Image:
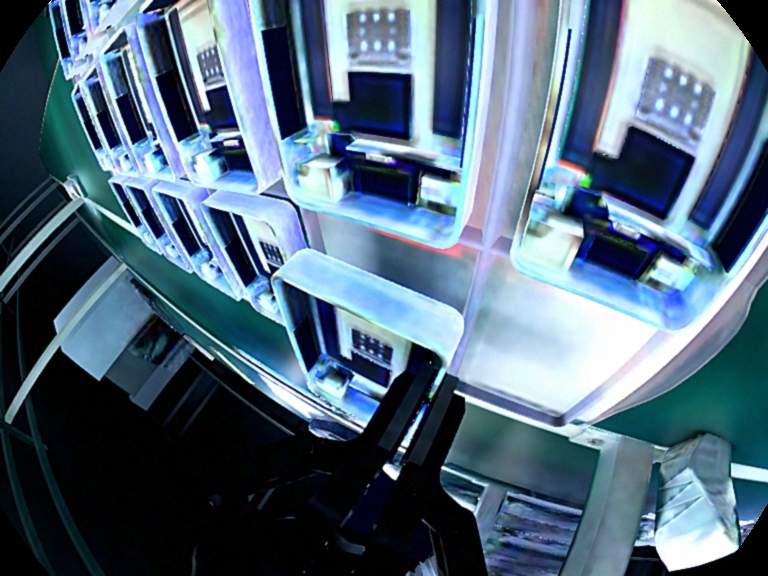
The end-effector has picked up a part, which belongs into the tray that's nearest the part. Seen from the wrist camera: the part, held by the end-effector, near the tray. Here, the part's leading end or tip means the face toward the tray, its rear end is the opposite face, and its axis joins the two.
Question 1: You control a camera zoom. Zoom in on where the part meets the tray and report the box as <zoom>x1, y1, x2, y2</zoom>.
<zoom>250, 40, 610, 400</zoom>
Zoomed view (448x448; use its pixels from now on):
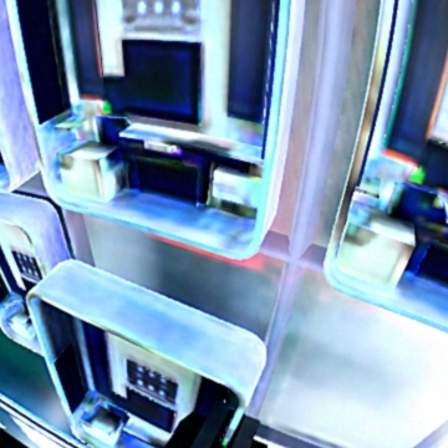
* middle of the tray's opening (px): [170, 338]
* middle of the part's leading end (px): [153, 387]
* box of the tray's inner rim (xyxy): [63, 200, 288, 429]
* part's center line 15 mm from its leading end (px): [134, 418]
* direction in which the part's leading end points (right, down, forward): [0.46, -0.64, 0.61]
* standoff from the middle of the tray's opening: 26.1 mm
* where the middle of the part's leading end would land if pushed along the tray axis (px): [184, 338]
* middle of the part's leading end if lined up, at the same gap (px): [139, 385]

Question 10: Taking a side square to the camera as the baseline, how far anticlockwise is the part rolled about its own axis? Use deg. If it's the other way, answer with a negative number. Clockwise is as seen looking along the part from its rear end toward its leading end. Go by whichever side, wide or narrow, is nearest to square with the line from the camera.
+14

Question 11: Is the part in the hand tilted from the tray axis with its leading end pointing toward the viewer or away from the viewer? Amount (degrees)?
away, 4°

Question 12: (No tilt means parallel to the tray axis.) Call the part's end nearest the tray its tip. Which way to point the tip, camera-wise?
Toward the camera.

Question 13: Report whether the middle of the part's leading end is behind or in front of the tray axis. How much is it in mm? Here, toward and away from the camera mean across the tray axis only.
in front, 5.7 mm

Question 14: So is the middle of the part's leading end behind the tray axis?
no

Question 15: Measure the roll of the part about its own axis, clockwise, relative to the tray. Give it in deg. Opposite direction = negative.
+5

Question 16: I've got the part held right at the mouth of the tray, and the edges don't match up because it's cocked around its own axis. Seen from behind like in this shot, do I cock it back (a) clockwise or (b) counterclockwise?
b
